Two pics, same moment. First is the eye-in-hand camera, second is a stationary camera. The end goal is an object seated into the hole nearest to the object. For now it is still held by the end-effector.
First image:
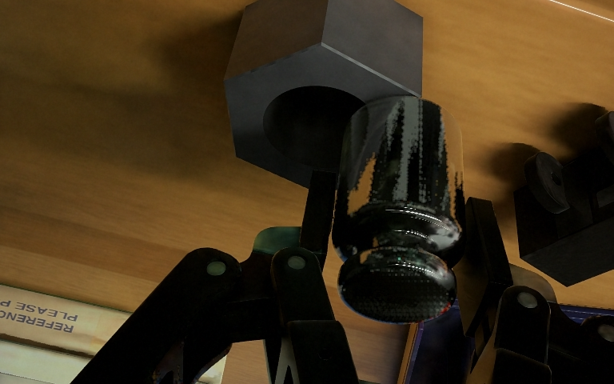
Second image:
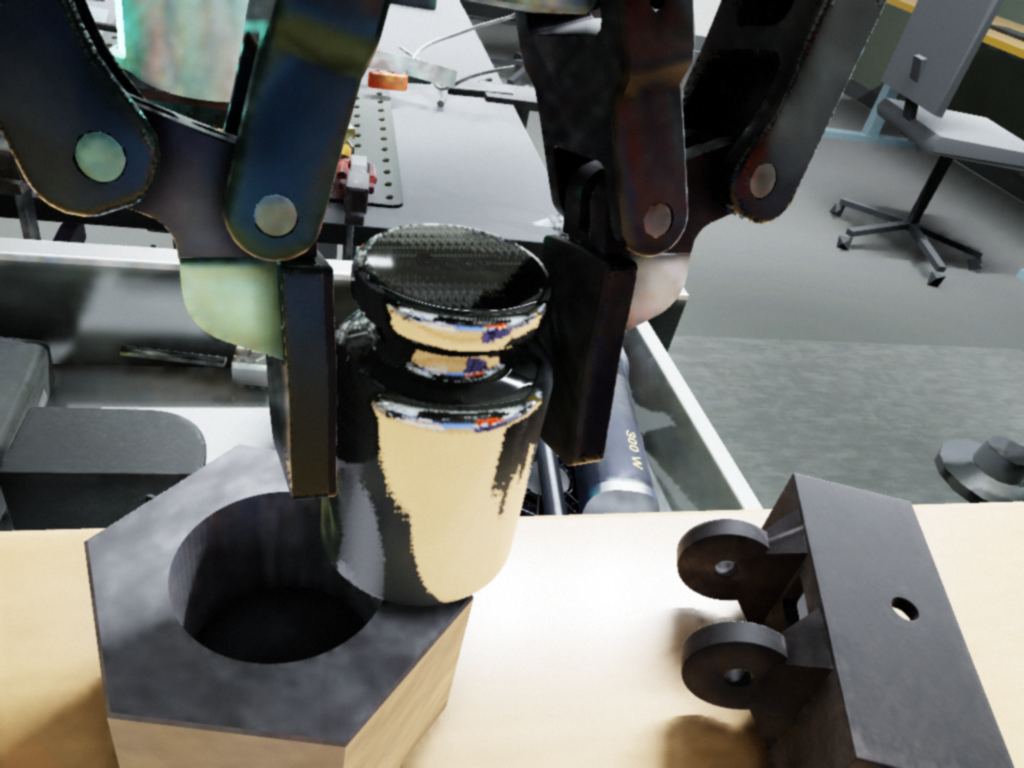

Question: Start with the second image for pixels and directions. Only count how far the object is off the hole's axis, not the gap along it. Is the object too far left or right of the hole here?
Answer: right

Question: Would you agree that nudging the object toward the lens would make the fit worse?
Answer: No

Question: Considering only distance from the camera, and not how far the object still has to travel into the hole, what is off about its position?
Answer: It is too far from the camera

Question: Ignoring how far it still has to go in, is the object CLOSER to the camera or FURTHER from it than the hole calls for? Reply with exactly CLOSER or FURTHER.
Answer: FURTHER
